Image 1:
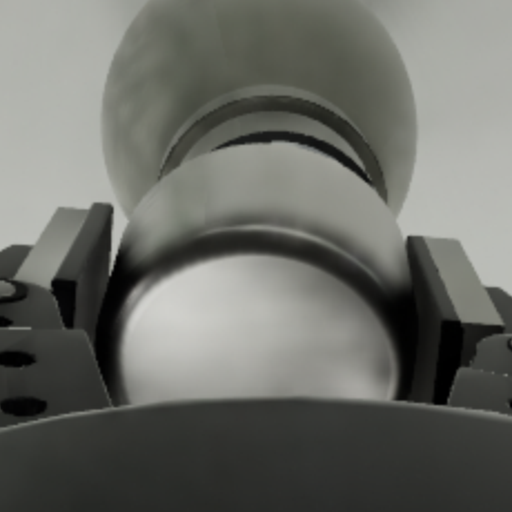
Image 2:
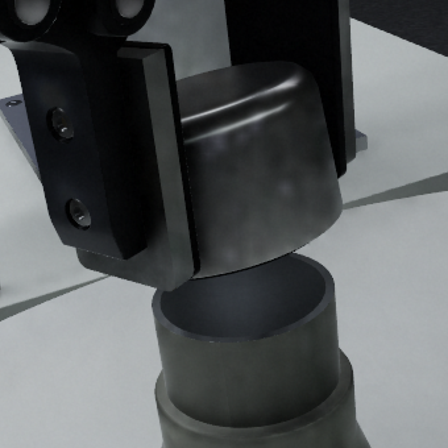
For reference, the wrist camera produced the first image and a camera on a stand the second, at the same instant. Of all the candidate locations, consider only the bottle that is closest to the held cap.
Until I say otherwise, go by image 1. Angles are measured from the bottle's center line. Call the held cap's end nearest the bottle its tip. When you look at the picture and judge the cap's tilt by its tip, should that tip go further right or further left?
The tip should go further left.
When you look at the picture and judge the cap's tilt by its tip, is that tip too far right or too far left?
The tip is too far right.
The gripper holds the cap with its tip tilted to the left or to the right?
The tip is tilted to the right.
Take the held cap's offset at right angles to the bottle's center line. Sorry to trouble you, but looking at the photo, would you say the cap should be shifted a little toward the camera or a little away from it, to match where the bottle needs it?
toward
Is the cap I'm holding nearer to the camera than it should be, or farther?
It's farther than it should be.
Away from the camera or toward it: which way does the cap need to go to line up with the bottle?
toward
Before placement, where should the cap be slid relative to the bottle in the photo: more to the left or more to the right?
It should be slid more to the right.
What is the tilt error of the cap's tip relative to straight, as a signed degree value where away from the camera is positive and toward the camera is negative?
-10.1°
